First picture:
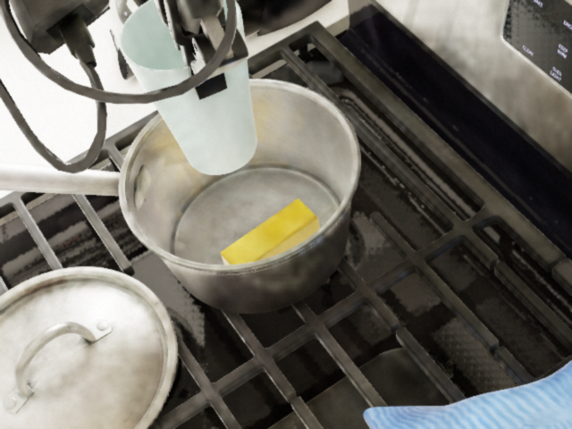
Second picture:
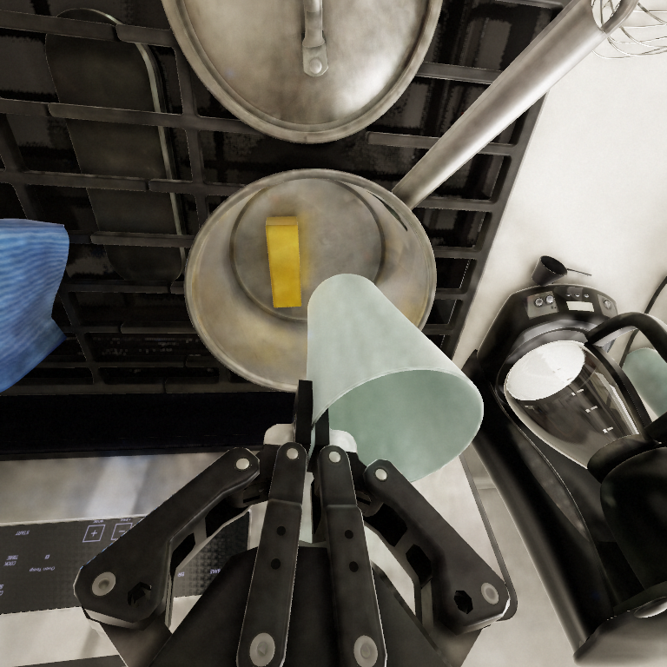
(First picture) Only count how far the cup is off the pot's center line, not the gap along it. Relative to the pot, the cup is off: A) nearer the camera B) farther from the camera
B

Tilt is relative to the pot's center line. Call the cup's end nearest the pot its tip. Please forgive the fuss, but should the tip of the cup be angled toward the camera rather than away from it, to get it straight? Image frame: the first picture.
No

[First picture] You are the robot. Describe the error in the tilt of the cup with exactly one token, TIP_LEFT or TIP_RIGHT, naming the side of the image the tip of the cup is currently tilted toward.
TIP_RIGHT

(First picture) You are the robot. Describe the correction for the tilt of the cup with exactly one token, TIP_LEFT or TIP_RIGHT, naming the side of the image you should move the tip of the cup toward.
TIP_LEFT

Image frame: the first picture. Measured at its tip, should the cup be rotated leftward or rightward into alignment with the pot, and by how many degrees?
Leftward, 2°

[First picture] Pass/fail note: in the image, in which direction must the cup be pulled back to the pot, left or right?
Right

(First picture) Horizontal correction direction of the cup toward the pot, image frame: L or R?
R
